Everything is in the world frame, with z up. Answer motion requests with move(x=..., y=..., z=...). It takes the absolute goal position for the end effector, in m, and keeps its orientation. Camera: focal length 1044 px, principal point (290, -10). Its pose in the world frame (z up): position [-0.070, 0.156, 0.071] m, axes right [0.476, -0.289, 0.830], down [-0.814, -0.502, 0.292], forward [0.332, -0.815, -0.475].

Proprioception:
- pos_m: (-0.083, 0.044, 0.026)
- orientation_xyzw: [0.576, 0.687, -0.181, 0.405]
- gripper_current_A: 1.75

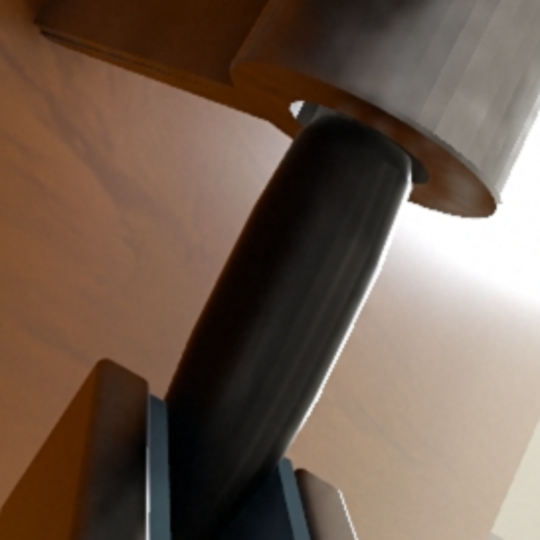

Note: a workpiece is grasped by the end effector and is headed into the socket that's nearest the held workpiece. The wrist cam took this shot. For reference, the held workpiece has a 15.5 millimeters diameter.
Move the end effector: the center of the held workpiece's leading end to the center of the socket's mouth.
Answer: move(x=-0.081, y=0.031, z=0.020)

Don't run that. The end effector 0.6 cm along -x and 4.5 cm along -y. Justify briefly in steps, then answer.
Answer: Now at (-0.083, 0.044, 0.026)
Move by (-0.006, -0.045, 0.000)
x: -0.083 - 0.006 = -0.089
y: 0.044 - 0.045 = -0.001
z: 0.026 + 0.000 = 0.026
=> move(x=-0.089, y=-0.001, z=0.026)
